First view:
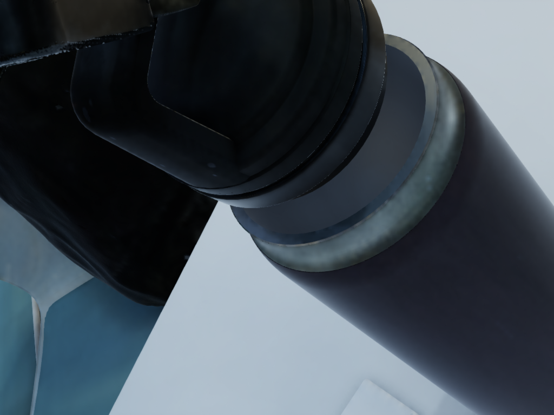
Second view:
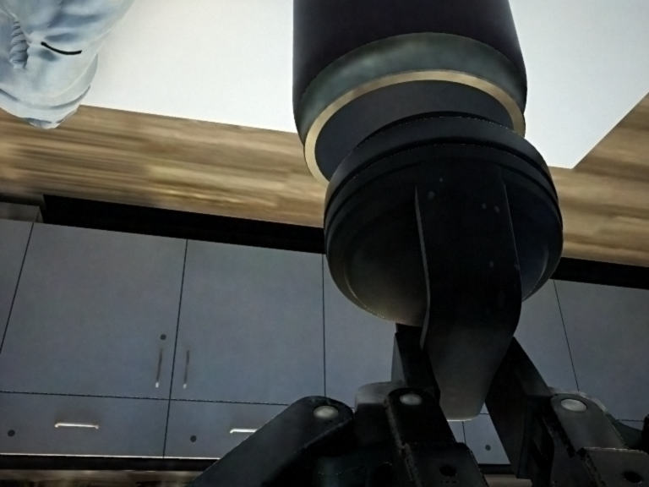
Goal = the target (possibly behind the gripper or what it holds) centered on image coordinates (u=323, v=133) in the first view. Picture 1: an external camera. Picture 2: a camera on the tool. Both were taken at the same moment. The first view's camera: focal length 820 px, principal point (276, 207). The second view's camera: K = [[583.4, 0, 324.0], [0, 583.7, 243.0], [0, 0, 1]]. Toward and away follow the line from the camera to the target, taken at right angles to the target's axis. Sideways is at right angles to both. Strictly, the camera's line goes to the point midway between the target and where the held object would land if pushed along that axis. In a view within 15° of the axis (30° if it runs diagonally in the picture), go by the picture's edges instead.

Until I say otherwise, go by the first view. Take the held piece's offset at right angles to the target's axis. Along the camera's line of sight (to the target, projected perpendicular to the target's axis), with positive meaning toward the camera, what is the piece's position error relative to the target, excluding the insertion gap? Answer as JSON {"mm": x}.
{"mm": -10}

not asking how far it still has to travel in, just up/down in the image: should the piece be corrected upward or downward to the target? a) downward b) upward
a

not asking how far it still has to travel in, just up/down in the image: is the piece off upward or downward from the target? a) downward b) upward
b

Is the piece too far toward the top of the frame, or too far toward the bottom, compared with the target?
Too far toward the top

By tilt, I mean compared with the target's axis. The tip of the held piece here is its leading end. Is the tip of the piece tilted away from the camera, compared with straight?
Yes

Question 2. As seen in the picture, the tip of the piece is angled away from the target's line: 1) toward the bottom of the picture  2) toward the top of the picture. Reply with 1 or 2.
2

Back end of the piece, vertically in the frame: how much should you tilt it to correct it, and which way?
8.0°, up
